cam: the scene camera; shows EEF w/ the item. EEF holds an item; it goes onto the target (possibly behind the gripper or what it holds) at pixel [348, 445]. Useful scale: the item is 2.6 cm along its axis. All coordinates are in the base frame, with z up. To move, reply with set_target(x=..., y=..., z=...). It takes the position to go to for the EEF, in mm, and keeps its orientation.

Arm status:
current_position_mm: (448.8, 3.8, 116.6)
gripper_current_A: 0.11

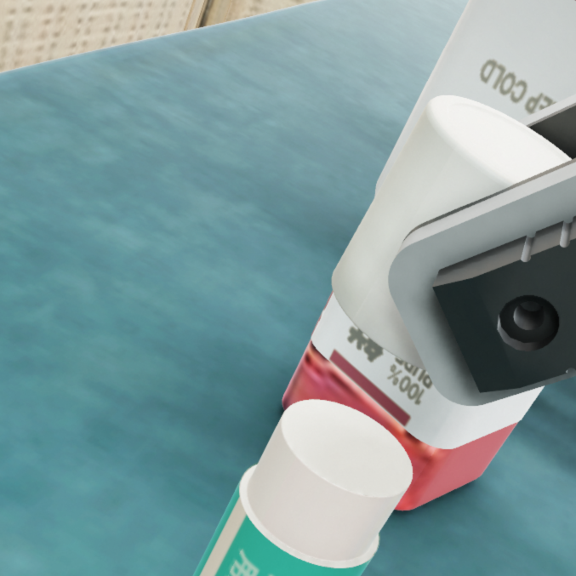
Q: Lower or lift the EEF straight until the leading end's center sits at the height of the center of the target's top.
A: set_target(x=448.8, y=3.8, z=95.2)

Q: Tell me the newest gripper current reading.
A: 0.11 A
